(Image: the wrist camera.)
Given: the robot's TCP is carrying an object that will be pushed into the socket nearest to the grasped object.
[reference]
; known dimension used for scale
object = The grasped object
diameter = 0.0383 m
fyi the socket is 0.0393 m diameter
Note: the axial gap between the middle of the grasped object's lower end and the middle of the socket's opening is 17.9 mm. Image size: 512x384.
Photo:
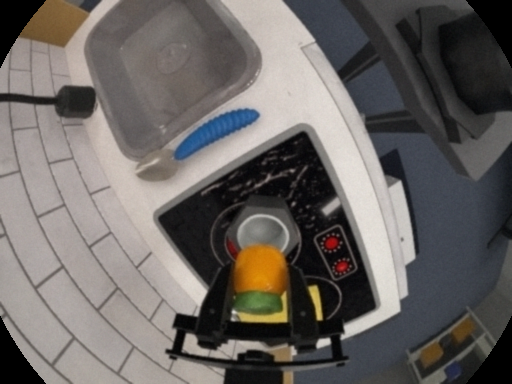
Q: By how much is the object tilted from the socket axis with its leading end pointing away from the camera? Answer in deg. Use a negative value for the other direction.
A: -30
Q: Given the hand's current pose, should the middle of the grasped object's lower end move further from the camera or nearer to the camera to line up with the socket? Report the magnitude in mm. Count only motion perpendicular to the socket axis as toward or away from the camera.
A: Nearer, 2.9 mm
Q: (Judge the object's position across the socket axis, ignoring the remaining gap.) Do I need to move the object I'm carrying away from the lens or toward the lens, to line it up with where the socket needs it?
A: I need to move it toward the lens.
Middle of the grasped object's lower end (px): x=261, y=252
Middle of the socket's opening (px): x=262, y=238
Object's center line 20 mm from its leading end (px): x=260, y=276
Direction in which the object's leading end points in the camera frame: [0.07, -0.71, 0.70]
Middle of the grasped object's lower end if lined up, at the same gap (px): x=261, y=249
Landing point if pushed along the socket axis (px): x=263, y=241
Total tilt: 30°
